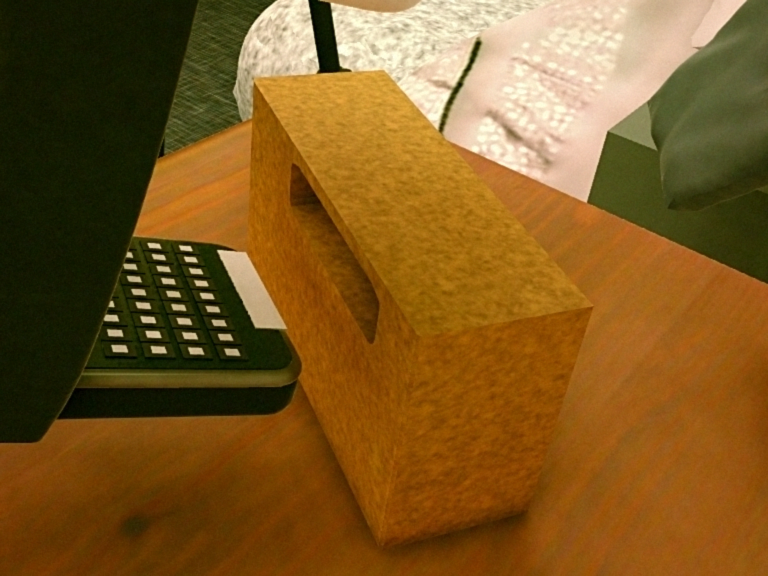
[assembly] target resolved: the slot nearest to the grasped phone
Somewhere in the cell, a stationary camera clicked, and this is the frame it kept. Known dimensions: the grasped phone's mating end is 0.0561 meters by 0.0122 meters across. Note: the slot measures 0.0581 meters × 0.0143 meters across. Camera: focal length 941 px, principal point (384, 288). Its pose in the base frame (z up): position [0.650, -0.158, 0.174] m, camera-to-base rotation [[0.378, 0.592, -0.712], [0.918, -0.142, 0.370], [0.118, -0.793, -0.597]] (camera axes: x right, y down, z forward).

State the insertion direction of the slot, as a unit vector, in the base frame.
[0.00, 1.00, 0.00]
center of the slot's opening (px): (329, 246)
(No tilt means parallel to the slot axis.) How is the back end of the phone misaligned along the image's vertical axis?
Tilted up
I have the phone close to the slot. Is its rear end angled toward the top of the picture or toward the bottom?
Top
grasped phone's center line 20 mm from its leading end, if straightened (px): (180, 335)
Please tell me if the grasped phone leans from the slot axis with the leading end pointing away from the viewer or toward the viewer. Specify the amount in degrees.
7 degrees away
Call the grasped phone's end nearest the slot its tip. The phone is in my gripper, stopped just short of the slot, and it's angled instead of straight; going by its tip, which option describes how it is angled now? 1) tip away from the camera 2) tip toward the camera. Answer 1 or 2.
1
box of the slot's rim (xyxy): [289, 163, 379, 344]
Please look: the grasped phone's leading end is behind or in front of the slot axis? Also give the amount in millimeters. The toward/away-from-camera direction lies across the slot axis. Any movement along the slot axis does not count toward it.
1.8 mm behind
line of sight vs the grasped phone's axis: 68 degrees
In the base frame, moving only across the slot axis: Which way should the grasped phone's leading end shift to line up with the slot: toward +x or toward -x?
-x
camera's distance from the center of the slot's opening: 21.5 cm
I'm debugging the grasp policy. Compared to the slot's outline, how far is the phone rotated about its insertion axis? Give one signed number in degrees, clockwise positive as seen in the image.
-5°
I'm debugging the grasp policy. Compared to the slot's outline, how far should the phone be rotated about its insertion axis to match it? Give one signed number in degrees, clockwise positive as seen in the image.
5°
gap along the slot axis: 16.0 mm
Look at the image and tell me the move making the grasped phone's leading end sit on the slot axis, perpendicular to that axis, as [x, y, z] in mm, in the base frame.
[-7.9, 0.0, 12.6]
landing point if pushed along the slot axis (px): (336, 310)
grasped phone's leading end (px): (269, 321)
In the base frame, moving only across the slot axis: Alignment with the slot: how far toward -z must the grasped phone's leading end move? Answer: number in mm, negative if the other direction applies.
-12.6
